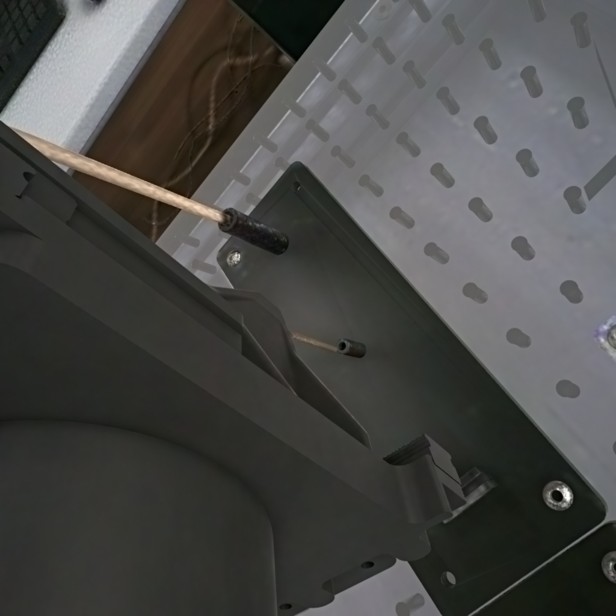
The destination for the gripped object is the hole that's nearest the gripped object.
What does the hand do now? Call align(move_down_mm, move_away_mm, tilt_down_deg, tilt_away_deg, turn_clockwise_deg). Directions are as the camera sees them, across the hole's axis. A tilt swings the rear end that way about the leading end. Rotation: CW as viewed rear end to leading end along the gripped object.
align(-2.1, 0.5, 3, 2, 0)
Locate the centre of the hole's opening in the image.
x=342, y=346
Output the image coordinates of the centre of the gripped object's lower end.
x=334, y=349
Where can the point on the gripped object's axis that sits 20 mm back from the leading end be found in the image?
x=308, y=340
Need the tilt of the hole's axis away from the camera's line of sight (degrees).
31.7
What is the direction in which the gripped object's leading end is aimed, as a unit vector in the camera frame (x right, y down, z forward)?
[0.52, 0.24, 0.82]
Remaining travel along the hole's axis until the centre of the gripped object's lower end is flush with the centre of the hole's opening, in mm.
5 mm
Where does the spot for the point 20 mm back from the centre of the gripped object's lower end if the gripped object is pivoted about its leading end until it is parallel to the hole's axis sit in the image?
x=306, y=343
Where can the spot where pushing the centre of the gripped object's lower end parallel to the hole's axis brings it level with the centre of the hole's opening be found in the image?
x=341, y=351
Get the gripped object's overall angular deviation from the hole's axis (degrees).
3.8
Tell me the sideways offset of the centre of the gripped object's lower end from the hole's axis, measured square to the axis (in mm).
2
